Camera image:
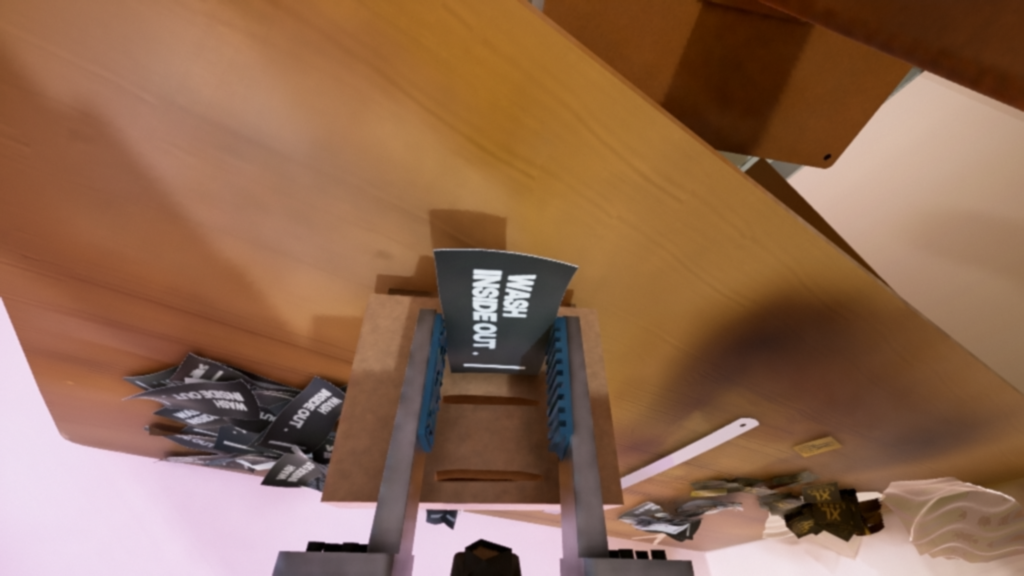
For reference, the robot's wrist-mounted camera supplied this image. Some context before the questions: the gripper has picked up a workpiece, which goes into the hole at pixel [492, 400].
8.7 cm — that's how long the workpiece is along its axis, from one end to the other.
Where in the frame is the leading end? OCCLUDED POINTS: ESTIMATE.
x=494, y=373
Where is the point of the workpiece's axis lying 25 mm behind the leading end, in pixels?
x=496, y=350
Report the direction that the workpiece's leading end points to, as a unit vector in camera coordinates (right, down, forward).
[-0.07, 0.56, 0.83]
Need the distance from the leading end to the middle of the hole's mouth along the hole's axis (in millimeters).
1.9
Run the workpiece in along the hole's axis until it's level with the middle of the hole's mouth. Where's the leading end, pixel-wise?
x=494, y=375
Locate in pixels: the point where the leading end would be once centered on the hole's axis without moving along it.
x=492, y=398
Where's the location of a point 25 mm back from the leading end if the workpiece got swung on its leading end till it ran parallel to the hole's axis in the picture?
x=500, y=351
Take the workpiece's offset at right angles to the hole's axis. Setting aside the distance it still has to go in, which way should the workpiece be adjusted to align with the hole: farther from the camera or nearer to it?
Nearer
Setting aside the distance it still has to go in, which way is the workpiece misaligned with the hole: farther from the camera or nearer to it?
Farther
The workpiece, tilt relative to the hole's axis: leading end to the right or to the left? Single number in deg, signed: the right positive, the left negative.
+3.7
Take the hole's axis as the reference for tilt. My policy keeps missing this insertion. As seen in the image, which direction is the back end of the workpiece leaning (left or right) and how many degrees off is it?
Left, 3.7 degrees
